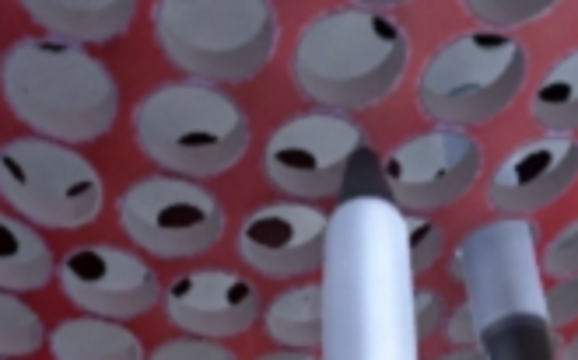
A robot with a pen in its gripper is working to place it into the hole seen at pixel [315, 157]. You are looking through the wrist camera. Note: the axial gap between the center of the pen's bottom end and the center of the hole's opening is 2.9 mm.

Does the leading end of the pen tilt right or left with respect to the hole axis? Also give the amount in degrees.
right, 6°

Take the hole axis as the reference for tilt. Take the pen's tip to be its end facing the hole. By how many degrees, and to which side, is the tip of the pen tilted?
6° to the right
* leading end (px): x=364, y=153
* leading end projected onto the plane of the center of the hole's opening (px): x=361, y=138

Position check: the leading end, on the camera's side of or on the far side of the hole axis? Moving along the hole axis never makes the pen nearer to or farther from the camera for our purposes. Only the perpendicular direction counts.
camera's side
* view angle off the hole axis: 42°

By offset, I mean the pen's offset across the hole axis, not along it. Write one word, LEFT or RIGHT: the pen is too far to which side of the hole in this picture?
RIGHT
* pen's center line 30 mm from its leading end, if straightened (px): x=396, y=335
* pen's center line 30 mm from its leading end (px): x=368, y=342
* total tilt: 6°
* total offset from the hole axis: 6 mm
